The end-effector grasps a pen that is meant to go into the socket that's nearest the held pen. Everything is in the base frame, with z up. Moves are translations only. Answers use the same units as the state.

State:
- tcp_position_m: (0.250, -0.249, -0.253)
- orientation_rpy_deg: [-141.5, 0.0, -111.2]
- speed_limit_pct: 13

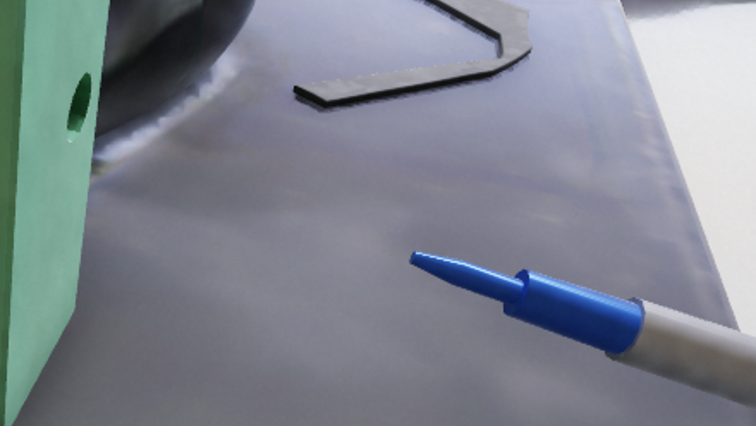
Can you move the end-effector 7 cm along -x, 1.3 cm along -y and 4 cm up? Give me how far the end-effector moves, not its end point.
(-0.070, -0.013, 0.040)
